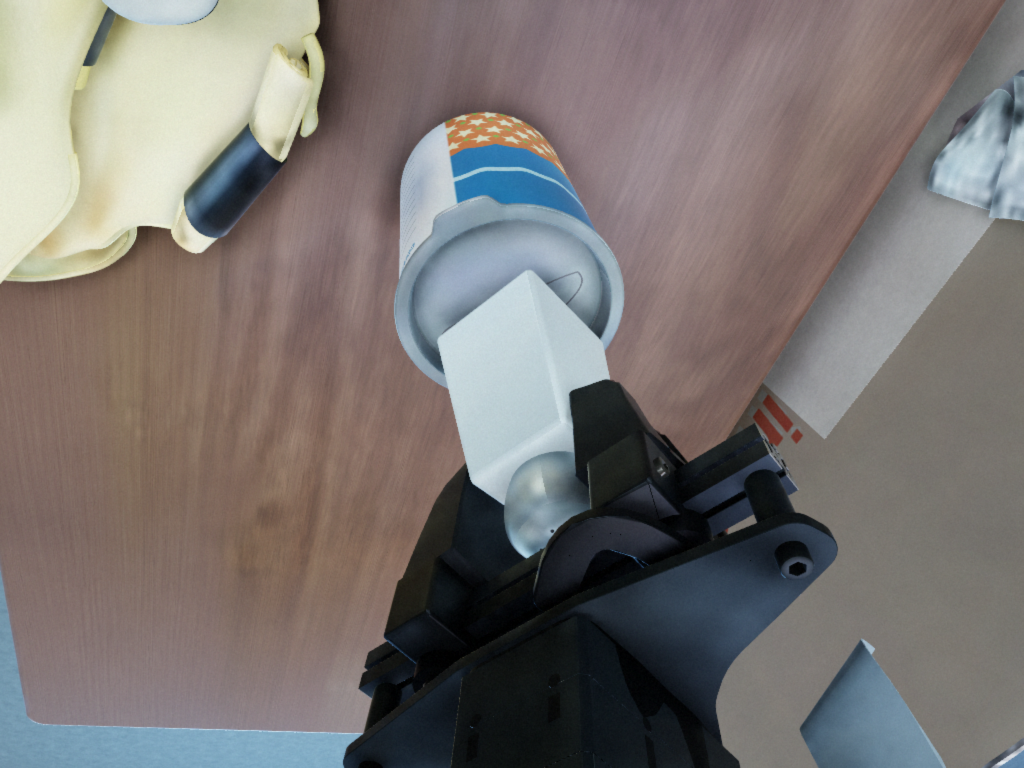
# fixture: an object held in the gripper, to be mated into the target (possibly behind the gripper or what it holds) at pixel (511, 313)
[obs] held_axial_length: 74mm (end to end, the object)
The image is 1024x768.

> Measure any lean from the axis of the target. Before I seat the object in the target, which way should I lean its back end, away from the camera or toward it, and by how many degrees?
Toward the camera, by 2 degrees.
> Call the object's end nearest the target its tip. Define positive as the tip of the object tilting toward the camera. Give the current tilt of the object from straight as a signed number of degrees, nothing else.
2
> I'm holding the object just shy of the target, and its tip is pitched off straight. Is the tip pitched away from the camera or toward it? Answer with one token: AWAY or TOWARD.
TOWARD
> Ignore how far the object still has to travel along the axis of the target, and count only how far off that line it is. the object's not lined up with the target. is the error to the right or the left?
to the right
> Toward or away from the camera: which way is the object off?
Away from the camera
